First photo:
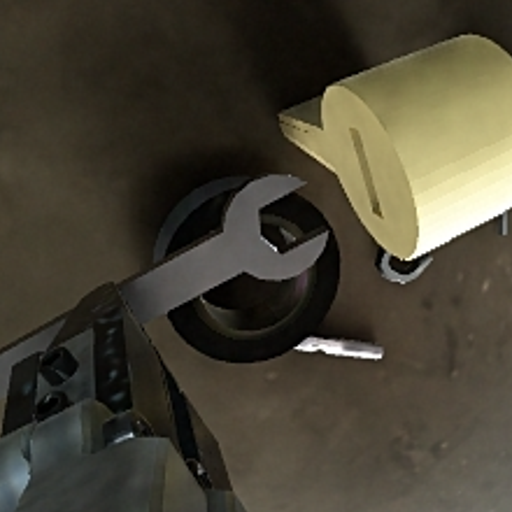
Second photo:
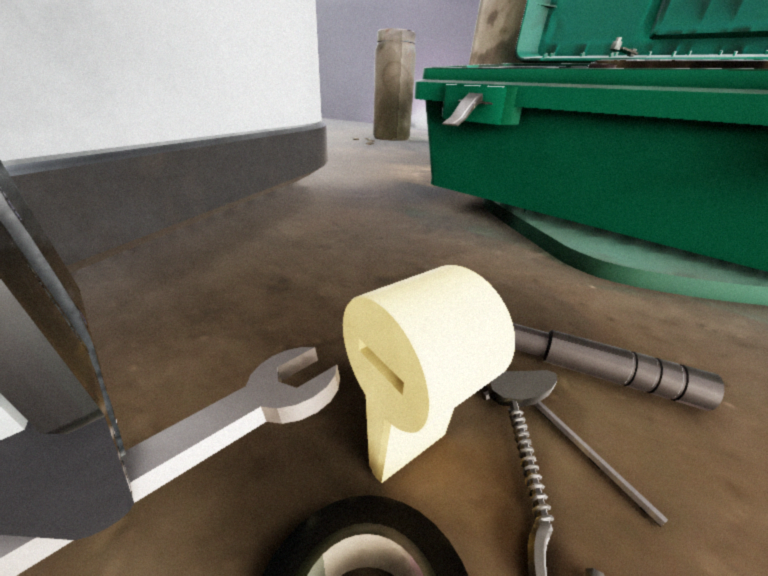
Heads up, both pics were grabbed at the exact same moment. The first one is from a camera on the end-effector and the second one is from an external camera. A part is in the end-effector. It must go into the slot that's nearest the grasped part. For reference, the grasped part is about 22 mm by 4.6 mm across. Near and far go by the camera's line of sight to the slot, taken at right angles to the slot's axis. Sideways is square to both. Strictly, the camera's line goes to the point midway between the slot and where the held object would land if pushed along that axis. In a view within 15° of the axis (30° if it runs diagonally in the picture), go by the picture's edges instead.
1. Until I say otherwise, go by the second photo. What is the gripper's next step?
Swing the part's tail end 5° up in the image, pivoting on its leading end. Roll it 10° clockwise, as seen from its tail end. Move the part 7 mm down in the image and 5 mm away from the camera. Then guide it straight in.
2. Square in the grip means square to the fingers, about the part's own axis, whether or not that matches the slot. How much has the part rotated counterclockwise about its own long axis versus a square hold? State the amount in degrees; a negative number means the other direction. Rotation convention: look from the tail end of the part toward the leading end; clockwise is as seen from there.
10
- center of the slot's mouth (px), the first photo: (366, 173)
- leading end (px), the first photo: (315, 204)
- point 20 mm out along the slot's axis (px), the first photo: (288, 209)
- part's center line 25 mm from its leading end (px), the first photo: (208, 261)
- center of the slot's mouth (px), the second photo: (379, 364)
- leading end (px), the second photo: (327, 362)
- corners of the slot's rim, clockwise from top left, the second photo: (358, 337), (404, 382), (402, 395), (358, 350)
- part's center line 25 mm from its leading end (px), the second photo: (231, 417)
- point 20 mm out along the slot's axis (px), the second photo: (319, 395)
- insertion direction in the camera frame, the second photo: [0.80, -0.28, 0.53]
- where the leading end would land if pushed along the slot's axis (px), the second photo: (375, 339)
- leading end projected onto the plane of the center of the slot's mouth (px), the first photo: (381, 174)
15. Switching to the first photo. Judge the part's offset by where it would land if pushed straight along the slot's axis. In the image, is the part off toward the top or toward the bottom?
Bottom
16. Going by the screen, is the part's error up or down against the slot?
The error is down on the screen.
